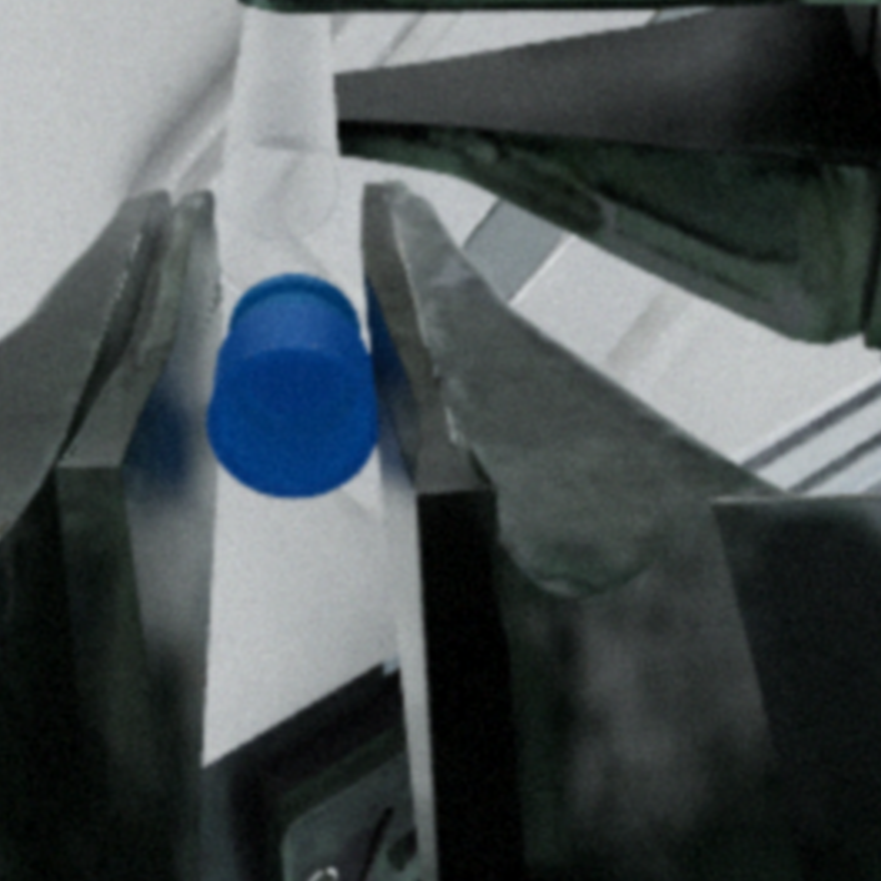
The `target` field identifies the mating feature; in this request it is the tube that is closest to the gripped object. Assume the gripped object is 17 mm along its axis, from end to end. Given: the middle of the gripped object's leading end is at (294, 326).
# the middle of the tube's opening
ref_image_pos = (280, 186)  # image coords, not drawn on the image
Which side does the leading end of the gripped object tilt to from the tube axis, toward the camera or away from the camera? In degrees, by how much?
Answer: toward, 1.6 degrees
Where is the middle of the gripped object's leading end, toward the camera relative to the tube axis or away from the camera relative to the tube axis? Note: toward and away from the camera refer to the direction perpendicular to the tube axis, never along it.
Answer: away
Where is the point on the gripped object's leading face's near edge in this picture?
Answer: (296, 265)
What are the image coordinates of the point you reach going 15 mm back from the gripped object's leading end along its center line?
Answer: (293, 414)
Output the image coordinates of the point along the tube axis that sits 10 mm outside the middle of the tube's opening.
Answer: (278, 222)
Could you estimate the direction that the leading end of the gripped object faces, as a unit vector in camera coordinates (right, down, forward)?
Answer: [0.01, -0.39, 0.92]
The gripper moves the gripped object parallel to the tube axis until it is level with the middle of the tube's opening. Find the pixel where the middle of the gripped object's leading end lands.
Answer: (296, 205)
